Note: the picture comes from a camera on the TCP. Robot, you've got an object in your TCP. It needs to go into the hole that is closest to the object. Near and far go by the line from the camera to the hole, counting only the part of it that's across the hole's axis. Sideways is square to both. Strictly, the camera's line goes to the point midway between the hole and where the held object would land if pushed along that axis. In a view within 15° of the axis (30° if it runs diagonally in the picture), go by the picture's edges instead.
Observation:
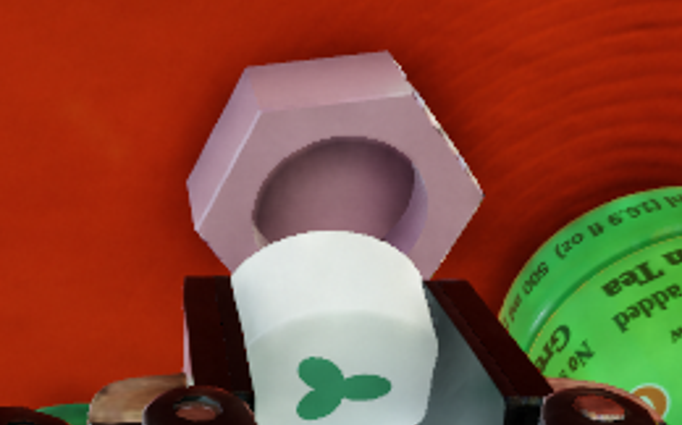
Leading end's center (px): (320, 305)
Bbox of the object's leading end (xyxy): [218, 227, 424, 374]
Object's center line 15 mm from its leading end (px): (335, 381)
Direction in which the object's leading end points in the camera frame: [0.01, -0.60, 0.80]
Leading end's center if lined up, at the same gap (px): (391, 348)
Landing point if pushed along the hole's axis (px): (279, 175)
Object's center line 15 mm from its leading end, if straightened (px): (340, 368)

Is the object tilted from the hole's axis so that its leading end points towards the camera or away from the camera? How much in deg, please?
Towards, 8°

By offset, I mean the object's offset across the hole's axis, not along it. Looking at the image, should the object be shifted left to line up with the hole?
No

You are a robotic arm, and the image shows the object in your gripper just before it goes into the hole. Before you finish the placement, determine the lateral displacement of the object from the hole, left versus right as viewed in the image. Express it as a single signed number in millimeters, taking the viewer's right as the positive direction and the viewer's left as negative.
-8 mm

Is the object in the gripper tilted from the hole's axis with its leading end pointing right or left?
Right

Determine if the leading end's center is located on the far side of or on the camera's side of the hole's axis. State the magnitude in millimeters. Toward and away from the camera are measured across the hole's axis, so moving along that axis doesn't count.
Camera's side, 12 mm

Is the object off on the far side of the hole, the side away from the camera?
No
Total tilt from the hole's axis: 9°
